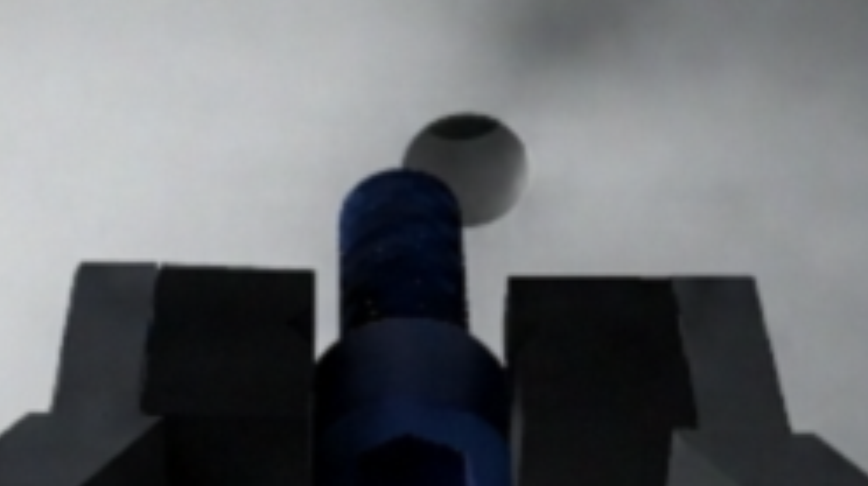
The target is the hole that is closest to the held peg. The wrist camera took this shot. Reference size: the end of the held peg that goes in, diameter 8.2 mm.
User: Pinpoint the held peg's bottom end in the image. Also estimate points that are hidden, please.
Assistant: (399, 214)
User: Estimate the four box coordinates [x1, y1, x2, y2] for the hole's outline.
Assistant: [403, 115, 528, 226]
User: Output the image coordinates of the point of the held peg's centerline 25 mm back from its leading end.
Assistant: (408, 446)
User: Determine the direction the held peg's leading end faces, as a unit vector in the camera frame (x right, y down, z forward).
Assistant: [0.06, -0.58, 0.81]
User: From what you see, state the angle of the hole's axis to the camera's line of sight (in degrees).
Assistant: 27.1°
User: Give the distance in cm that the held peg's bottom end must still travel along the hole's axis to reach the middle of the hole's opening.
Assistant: 1.10 cm
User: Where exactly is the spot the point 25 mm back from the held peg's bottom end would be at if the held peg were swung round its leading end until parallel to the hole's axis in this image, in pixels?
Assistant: (403, 411)
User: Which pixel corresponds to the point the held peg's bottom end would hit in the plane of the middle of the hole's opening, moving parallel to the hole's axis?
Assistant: (397, 143)
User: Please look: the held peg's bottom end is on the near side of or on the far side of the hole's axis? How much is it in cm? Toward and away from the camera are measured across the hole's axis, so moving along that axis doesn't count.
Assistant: near side, 0.26 cm
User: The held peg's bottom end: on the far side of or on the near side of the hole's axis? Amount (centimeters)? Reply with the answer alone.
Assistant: near side, 0.26 cm
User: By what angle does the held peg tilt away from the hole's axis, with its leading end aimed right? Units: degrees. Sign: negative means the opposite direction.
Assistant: -0.4
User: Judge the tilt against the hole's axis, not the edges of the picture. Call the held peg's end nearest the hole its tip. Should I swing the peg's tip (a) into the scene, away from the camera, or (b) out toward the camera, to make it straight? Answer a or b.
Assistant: a
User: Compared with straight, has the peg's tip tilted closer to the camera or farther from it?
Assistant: Closer to the camera.
